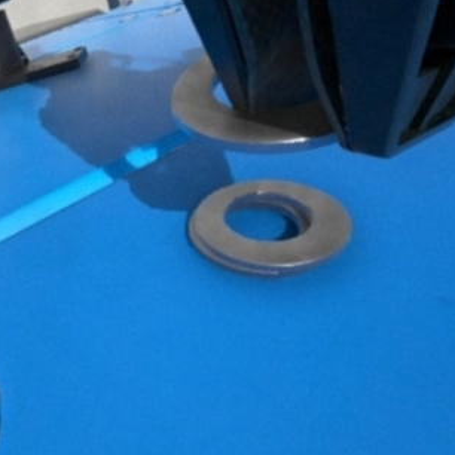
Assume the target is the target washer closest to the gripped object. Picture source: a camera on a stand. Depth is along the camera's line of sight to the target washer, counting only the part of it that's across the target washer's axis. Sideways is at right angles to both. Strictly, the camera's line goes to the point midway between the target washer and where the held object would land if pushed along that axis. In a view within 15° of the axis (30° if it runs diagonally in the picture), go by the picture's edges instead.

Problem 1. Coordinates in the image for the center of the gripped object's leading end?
(272, 89)
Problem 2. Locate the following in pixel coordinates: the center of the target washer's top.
(265, 214)
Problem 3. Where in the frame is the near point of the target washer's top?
(262, 262)
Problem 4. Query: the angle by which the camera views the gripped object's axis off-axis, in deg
57
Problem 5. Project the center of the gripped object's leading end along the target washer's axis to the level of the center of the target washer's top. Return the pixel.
(264, 236)
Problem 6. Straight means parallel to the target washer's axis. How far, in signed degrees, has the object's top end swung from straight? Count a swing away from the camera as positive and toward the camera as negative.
-13°
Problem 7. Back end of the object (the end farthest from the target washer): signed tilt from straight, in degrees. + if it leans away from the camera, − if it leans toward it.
-13°
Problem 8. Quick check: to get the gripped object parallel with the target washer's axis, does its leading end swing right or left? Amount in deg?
1° right
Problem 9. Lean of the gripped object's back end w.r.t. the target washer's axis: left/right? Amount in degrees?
1° right
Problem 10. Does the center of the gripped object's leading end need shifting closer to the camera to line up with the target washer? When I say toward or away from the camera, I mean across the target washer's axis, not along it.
no
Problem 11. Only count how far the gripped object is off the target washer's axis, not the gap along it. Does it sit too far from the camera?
No.
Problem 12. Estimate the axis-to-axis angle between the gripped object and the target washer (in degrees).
14
